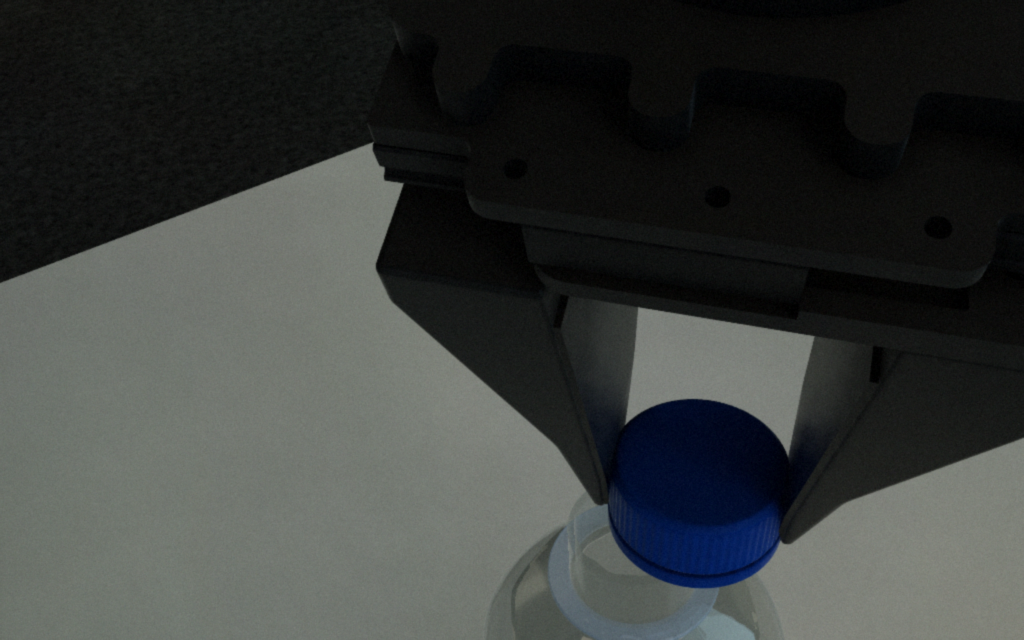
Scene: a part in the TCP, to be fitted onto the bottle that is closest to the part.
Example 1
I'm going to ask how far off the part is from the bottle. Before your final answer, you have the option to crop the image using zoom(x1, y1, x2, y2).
zoom(440, 210, 870, 640)
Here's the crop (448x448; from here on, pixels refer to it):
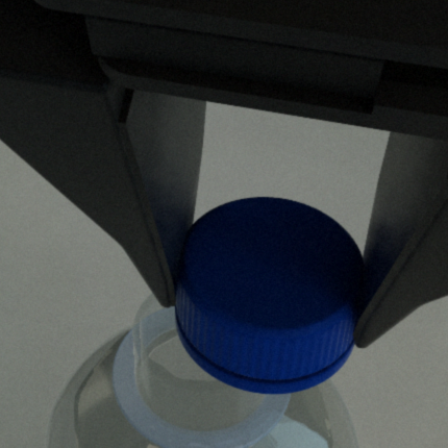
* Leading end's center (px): (264, 318)
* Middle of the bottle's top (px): (202, 331)
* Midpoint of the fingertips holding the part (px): (260, 290)
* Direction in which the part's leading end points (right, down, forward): [0.05, 0.75, 0.66]
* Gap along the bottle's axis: 3.9 mm
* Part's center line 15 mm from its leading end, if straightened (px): (269, 261)
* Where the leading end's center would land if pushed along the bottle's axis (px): (263, 332)
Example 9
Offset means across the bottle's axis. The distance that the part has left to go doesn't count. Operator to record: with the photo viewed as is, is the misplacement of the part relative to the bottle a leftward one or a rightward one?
Rightward
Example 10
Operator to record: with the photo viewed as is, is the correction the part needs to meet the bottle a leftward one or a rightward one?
Leftward
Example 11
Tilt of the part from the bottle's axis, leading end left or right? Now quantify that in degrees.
Left, 1°
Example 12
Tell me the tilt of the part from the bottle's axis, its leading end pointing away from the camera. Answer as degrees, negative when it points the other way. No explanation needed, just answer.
-1
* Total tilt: 1°
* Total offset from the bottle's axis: 10.4 mm
